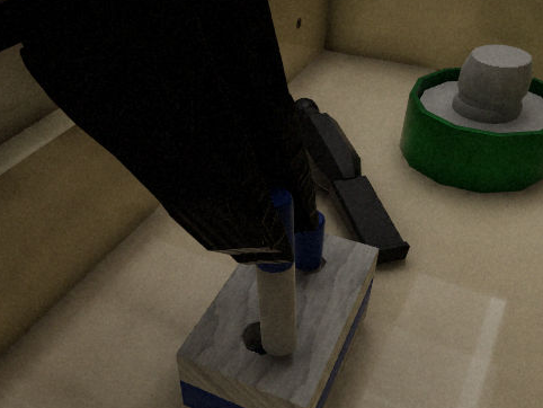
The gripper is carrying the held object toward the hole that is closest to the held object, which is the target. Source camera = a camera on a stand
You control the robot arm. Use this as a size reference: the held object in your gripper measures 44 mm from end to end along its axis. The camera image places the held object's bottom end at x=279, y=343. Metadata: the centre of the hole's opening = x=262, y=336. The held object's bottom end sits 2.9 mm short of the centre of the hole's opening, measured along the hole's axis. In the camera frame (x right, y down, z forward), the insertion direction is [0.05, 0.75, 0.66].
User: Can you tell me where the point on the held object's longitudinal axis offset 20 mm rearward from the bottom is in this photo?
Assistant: x=275, y=283

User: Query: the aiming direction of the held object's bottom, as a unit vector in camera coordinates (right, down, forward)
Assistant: [0.11, 0.80, 0.59]

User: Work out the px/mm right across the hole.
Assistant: 3.8

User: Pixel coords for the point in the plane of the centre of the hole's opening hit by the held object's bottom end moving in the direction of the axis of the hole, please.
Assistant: x=278, y=350

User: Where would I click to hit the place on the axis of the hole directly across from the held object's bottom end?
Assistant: x=262, y=329

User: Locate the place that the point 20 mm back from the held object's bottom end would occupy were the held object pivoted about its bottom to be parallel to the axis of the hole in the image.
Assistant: x=281, y=288

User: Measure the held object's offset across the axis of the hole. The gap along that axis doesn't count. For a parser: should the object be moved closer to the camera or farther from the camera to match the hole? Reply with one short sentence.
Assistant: It should be moved farther from the camera.

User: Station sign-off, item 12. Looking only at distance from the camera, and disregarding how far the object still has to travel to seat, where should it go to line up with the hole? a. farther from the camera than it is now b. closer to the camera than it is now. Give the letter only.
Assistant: a

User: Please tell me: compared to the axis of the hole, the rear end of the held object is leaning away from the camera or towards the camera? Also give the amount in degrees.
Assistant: 4 degrees away

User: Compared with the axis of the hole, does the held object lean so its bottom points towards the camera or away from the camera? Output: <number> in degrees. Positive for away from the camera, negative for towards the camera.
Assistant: -4
